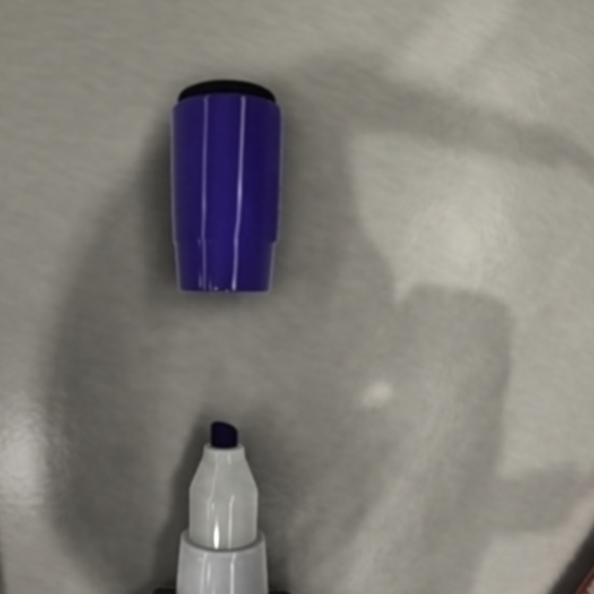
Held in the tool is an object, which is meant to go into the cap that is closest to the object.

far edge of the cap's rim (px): [224, 290]
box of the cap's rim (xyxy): [185, 290, 263, 291]
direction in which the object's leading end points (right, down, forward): [0.01, -1.00, -0.09]
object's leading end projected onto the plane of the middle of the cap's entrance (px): [223, 290]
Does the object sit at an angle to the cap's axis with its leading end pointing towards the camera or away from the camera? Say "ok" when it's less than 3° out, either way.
away
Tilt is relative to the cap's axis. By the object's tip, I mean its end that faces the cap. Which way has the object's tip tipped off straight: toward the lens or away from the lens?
Away from the lens, by 4°.
